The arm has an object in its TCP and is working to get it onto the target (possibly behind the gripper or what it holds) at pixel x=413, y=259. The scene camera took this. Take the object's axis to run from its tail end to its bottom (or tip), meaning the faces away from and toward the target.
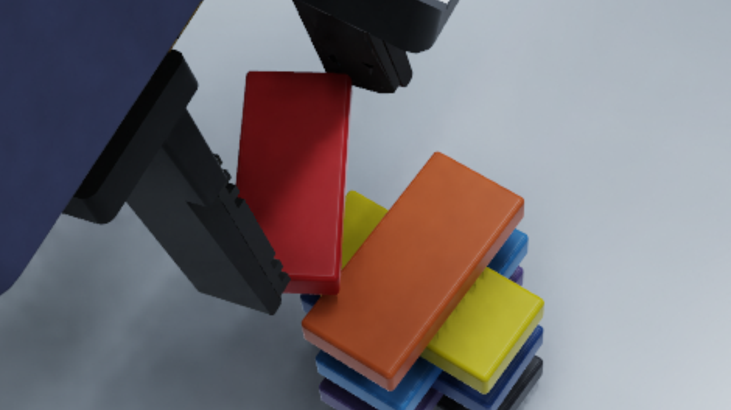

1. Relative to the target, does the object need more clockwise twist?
Yes.
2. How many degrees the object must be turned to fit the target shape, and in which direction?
32.3° clockwise
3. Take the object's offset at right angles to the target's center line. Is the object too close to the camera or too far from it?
Too far
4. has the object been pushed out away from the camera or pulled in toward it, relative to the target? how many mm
pushed out away from the camera, 17.1 mm
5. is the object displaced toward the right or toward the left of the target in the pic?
toward the left
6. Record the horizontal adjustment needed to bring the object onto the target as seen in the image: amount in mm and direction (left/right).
19.7 mm right
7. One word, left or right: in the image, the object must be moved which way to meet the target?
right
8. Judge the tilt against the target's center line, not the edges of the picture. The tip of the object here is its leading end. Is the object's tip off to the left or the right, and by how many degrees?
The left, 2.2°
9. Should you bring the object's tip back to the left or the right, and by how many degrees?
The right, 2.2°
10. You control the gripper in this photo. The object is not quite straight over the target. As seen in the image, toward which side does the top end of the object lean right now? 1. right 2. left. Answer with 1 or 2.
1
